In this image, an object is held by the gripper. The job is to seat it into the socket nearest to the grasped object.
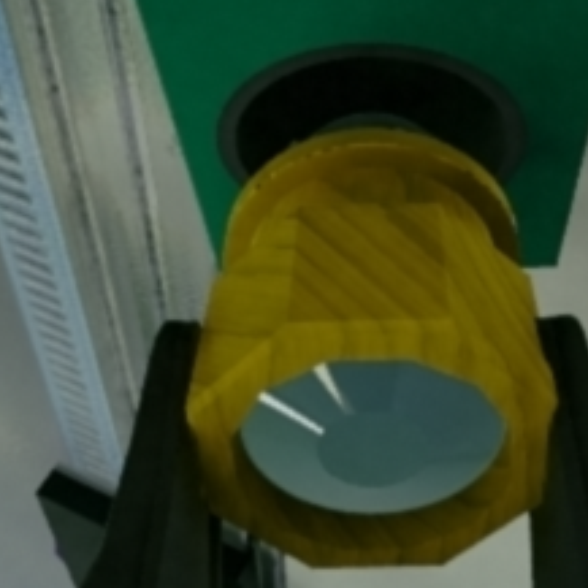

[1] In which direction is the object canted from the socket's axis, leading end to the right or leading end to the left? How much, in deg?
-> Left, 0.3 degrees
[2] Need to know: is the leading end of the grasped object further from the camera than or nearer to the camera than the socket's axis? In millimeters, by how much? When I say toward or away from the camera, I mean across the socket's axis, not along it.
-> 0 mm
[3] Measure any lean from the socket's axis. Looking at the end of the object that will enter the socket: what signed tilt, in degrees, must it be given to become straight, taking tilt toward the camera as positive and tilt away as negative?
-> 20.7°
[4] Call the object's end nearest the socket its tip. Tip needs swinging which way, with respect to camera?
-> Toward the camera.
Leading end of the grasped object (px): (371, 174)
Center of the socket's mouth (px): (372, 148)
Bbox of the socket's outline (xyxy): [235, 56, 509, 221]
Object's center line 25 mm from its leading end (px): (372, 265)
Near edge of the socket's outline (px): (372, 56)
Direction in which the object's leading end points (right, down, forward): [-0.01, -0.51, 0.86]
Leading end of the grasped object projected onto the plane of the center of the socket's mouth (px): (371, 148)
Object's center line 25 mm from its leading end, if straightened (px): (371, 301)
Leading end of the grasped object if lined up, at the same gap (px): (372, 174)
